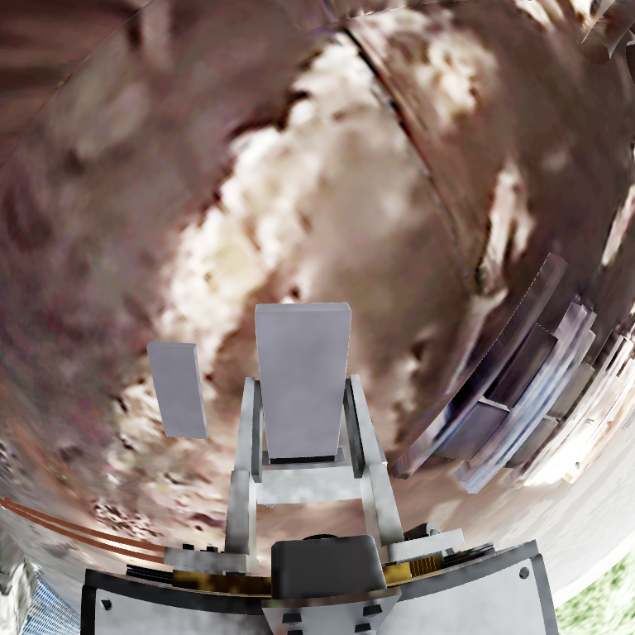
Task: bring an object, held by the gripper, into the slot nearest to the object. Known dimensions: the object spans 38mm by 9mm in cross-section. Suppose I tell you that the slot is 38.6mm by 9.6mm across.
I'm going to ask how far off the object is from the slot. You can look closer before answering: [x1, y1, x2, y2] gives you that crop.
[130, 220, 410, 500]
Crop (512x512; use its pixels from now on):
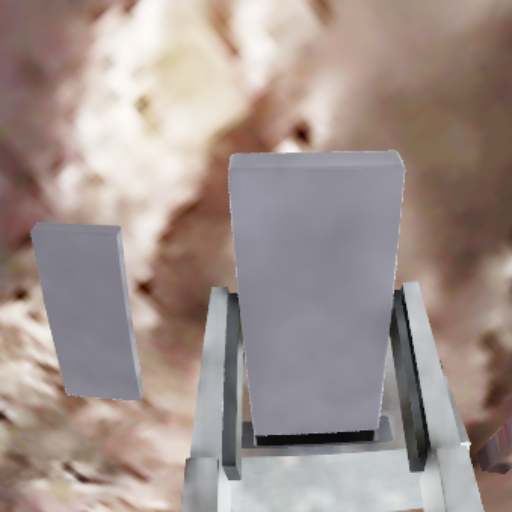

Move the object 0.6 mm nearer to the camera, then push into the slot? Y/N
No. Tilt the object's rear end 6° further from the camera, pivoting on its leading end. Then make that move, and push it straight in.

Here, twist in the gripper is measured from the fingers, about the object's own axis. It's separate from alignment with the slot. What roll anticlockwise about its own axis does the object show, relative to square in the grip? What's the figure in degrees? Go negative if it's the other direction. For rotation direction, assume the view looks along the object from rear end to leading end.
1
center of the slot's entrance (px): (315, 432)
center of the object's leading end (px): (315, 423)
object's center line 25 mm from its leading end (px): (315, 369)
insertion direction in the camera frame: [-0.02, 0.93, 0.38]
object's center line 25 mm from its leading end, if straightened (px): (314, 363)
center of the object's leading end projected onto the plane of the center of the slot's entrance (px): (316, 431)
